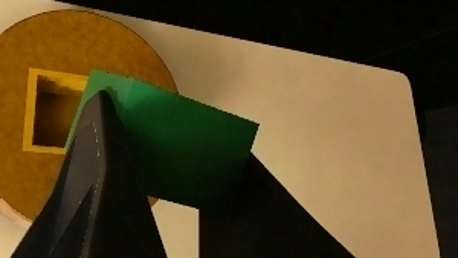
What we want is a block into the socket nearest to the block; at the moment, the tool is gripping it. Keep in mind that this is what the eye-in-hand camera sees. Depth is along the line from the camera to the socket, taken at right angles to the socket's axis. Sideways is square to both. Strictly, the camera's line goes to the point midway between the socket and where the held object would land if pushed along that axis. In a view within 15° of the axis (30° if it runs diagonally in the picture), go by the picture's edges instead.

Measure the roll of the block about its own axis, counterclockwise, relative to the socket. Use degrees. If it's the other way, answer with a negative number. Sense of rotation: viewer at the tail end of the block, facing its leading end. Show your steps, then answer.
Across its leading end, its midline runs from [118, 163] to [144, 87]
Matched to the socket, that would run from [125, 164] to [137, 85]
So it's rolled about 11° clockwise
Answer: -11
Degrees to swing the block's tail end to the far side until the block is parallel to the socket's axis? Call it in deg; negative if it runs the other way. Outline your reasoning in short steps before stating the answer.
Leading end at [131, 125]
30 mm back along its center line: [171, 145]
If it were straight, that would be at [176, 103]
The difference has a component of 22.0 px to the near side
At about 3.23 px/mm, that's 22.0 / 3.23 = 6.8 mm
Its tail end leans asin(6.8 / 30) = 13° that way, so its leading end points to the far side
Answer: +13
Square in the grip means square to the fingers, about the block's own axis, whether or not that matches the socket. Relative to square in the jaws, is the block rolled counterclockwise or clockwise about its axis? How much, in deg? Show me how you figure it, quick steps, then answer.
Across its leading end, its midline runs from [118, 163] to [144, 87]
Square in the fingers, that would run from [119, 163] to [143, 87]
So it's rolled about 1° clockwise
Answer: clockwise, 1°
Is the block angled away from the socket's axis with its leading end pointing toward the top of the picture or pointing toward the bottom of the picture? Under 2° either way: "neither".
up
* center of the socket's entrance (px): [84, 114]
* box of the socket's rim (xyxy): [32, 74, 131, 153]
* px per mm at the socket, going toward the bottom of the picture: 2.6
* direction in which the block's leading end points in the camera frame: [-0.33, -0.10, 0.94]
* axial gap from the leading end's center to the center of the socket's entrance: 33.7 mm
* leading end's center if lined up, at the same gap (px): [116, 92]
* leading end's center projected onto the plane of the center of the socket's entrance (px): [96, 142]
